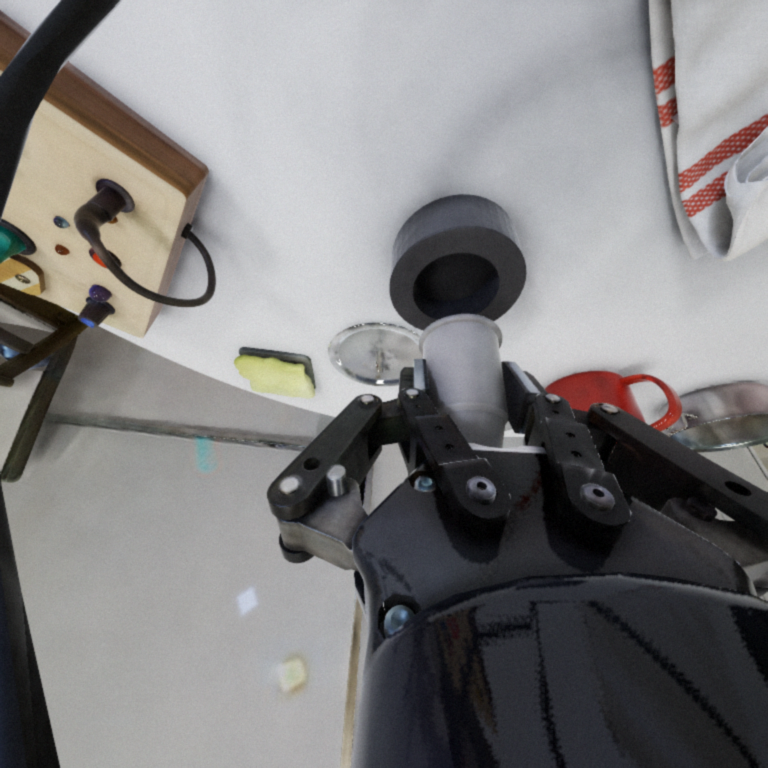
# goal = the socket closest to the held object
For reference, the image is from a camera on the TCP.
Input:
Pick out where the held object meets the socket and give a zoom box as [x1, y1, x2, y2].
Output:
[290, 200, 600, 510]
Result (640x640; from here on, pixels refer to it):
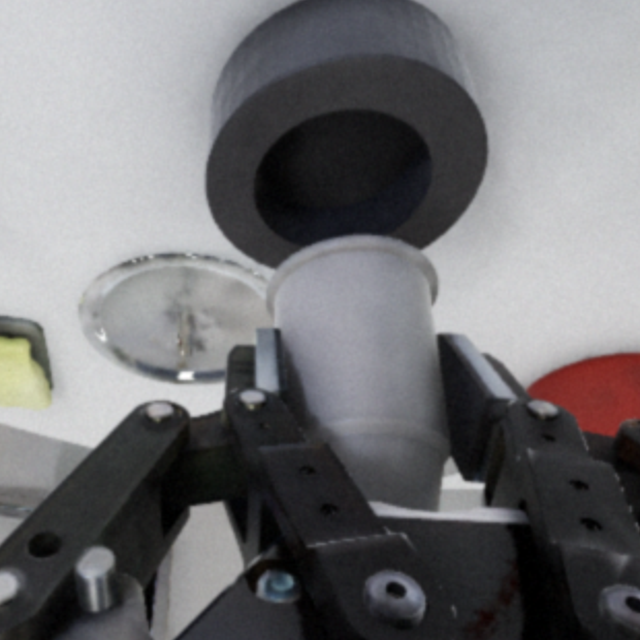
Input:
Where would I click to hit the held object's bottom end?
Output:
(348, 291)
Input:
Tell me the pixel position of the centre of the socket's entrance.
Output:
(340, 187)
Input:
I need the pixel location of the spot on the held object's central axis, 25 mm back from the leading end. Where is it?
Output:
(355, 365)
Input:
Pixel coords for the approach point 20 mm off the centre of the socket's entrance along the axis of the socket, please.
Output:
(345, 237)
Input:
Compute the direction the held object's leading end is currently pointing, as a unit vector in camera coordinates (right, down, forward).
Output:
[0.07, -0.85, 0.52]
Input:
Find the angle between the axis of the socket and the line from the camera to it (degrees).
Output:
41
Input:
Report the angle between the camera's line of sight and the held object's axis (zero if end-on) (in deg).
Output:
51
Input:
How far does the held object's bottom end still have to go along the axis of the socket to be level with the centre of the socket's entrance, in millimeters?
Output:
28 mm
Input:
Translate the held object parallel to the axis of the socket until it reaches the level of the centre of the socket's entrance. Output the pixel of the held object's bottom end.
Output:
(342, 221)
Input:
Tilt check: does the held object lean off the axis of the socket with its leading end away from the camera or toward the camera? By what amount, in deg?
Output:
1 degree toward
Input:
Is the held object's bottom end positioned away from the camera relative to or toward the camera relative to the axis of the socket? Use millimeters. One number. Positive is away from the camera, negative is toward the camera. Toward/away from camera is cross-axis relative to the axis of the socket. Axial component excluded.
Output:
13
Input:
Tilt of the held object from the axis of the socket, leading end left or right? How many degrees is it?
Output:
0 degrees
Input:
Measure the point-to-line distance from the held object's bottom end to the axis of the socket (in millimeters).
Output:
13
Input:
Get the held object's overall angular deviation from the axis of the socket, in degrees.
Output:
1
